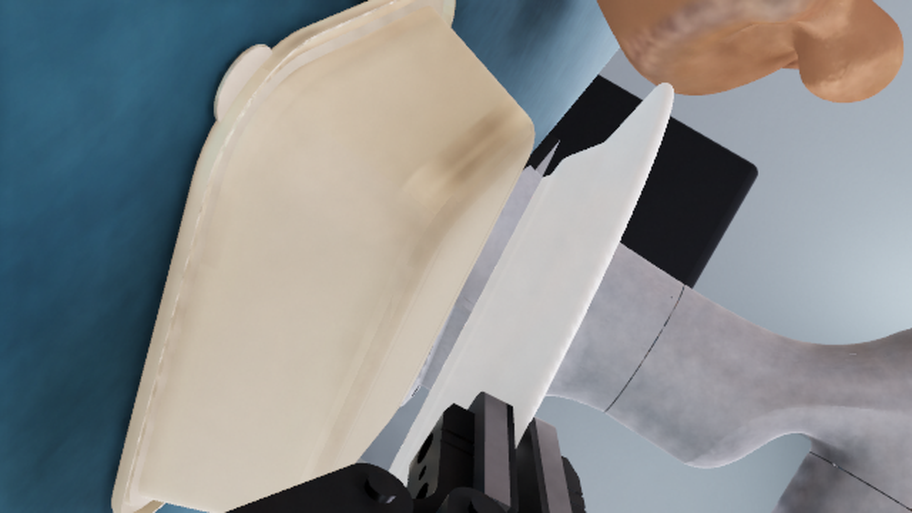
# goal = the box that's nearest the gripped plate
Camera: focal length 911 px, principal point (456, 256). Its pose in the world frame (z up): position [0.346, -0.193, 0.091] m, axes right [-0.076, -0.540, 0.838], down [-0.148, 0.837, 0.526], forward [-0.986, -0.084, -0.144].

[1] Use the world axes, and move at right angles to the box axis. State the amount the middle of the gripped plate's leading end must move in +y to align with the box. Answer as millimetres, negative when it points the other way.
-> 0.3
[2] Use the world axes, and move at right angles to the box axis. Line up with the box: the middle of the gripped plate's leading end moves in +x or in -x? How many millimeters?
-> Hard to tell from this view: probably between 10.0 mm -x and 4.0 mm +x. A closer look or another angle would help.
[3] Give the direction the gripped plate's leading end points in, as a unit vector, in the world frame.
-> [0.09, 0.09, -0.99]
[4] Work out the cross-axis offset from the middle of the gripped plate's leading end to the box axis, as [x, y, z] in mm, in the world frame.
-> [0.2, 0.3, 0.0]
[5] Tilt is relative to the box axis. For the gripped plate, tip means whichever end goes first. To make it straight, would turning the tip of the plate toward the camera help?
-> No
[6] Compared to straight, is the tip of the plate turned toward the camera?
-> Yes
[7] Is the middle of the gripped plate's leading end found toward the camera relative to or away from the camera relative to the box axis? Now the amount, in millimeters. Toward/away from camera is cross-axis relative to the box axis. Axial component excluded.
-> Unclear from this view: somewhere between 2.0 mm toward and 12.0 mm away. A closer look or another angle would help.
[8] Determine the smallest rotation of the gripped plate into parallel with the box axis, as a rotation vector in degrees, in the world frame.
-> [-5, 5, 0]
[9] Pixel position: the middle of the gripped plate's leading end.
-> (448, 357)
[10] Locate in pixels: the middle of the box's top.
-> (417, 338)
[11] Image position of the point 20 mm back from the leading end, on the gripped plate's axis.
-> (505, 387)
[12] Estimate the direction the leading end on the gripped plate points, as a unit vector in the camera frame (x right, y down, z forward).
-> [-0.88, -0.46, 0.04]
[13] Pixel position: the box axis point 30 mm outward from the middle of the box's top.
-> (498, 390)
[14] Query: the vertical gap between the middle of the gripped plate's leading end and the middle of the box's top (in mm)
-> 11.2 mm
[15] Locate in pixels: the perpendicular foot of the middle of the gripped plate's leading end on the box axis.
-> (447, 357)
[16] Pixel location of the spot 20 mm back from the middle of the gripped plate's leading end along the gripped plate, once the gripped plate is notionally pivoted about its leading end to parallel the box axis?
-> (502, 392)
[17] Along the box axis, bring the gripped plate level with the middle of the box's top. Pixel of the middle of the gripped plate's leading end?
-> (418, 337)
